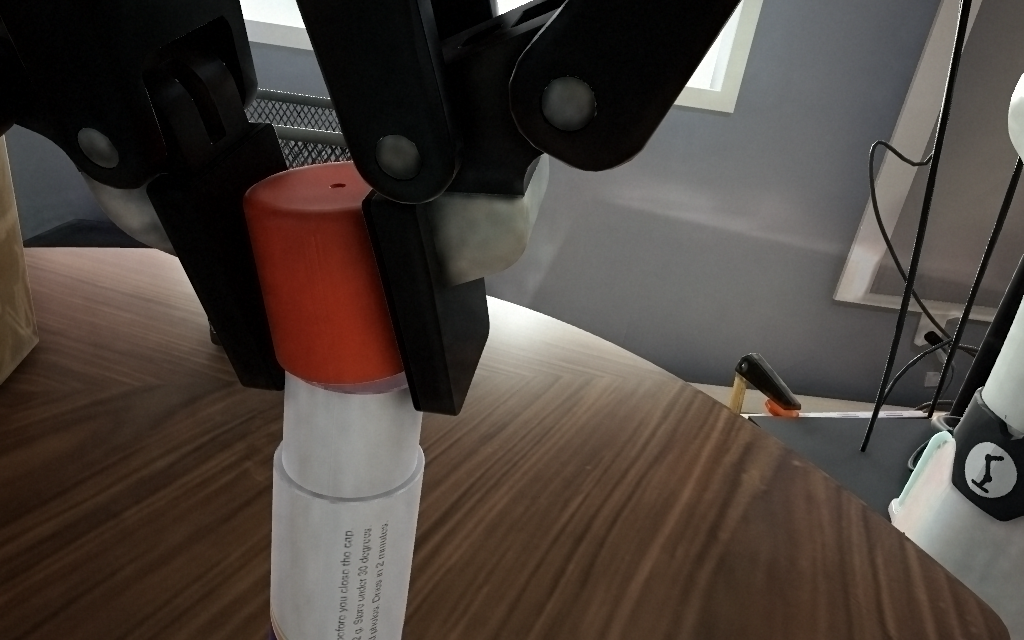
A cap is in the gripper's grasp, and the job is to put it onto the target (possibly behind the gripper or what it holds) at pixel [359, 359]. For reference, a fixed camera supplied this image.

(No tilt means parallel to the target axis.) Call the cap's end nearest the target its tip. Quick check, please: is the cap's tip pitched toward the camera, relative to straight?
No
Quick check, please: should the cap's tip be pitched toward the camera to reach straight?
Yes
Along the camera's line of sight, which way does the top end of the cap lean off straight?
Toward the camera
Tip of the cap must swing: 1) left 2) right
1
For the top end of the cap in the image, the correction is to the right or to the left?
right
